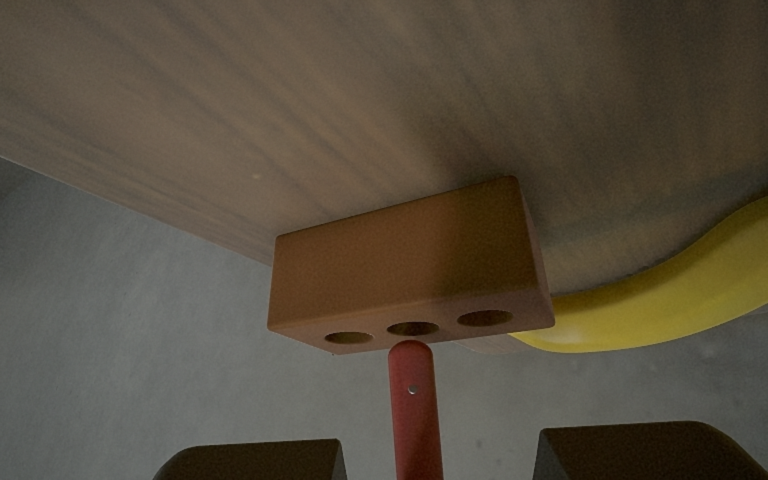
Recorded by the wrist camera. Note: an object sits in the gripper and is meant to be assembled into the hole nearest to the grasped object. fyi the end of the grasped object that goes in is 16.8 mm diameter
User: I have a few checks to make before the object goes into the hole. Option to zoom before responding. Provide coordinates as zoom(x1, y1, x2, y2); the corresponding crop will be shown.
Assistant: zoom(290, 240, 530, 480)
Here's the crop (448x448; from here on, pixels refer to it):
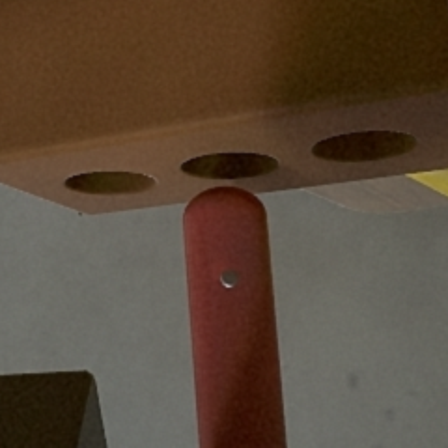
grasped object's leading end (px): (222, 189)
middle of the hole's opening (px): (229, 166)
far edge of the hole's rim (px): (230, 178)
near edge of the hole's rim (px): (228, 152)
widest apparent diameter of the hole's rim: 97 px
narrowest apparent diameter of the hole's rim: 26 px
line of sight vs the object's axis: 75 degrees
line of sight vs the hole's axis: 75 degrees
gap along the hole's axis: 5.1 mm
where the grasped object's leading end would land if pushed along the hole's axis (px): (220, 164)
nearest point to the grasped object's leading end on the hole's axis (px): (231, 190)
